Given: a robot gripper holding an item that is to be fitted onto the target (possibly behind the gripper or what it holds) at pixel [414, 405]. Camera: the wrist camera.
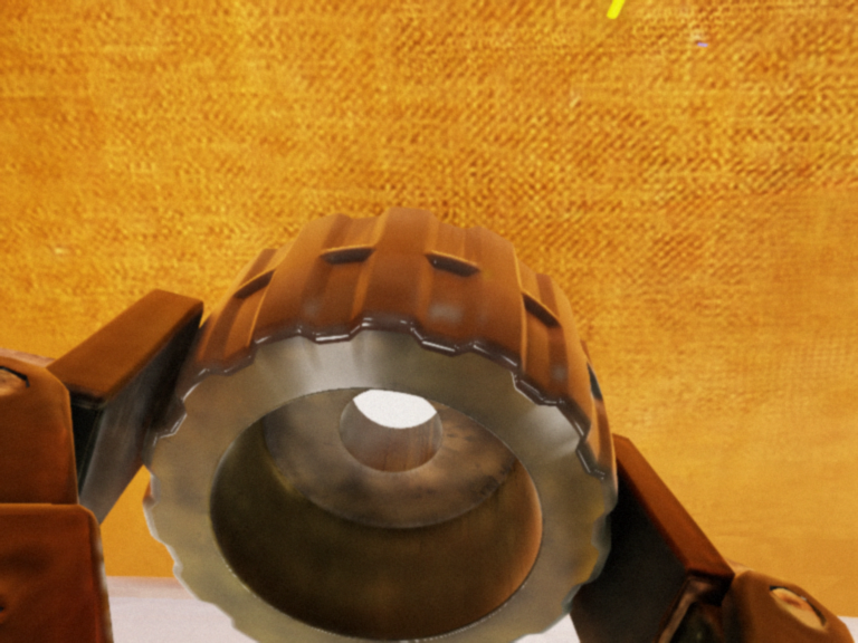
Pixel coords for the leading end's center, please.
(398, 386)
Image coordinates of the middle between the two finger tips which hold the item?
(380, 415)
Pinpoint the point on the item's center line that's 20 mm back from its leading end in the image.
(385, 467)
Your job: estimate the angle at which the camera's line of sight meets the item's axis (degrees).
34
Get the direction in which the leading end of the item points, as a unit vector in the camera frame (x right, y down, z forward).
[0.05, -0.46, 0.88]
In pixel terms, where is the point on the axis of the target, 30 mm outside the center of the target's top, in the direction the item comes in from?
(405, 521)
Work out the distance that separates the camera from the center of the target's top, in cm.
11.8 cm
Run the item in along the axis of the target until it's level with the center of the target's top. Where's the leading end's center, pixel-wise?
(399, 372)
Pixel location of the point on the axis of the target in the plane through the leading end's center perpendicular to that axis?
(413, 421)
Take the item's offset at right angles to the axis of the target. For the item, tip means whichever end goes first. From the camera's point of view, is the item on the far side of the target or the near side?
The near side
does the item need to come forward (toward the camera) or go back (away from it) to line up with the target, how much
back, 6.2 mm
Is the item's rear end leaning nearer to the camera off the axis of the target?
no
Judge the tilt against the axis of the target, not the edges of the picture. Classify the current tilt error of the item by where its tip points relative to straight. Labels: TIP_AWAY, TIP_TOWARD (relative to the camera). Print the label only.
TIP_TOWARD
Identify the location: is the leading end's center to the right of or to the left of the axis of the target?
left
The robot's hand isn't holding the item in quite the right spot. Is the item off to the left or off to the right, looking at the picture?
It's off to the left.
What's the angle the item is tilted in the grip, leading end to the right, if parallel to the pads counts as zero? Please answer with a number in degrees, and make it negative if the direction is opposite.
3
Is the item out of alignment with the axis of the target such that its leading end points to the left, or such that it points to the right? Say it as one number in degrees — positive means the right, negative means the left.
1
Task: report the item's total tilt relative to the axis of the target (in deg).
5
